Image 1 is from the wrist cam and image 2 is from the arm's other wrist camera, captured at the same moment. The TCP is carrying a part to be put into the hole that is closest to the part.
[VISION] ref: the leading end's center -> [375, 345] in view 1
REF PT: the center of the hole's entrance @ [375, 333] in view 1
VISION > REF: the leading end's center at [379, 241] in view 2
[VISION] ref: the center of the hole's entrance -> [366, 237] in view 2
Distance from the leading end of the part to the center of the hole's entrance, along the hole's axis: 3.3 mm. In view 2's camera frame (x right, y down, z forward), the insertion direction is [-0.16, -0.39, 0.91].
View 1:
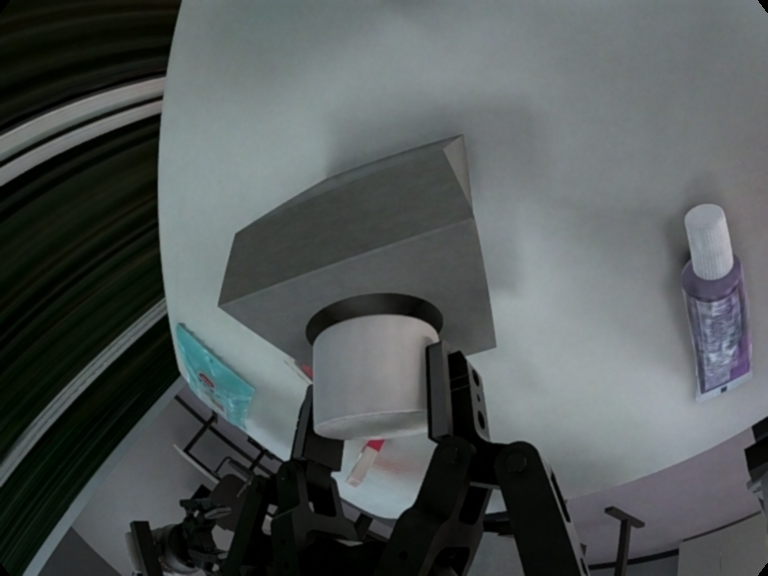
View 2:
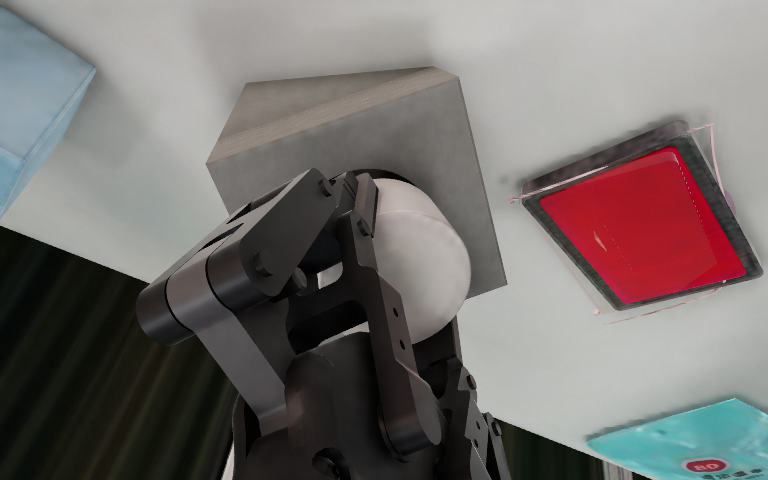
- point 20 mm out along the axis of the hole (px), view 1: [379, 377]
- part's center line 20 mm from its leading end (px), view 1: [380, 388]
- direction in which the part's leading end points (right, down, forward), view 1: [-0.09, -0.81, 0.58]
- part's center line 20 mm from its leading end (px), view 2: [388, 262]
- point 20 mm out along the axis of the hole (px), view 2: [373, 258]
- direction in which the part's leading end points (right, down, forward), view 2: [-0.18, -0.40, 0.90]
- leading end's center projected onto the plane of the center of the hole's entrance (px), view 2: [378, 237]
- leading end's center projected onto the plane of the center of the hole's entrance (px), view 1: [375, 338]
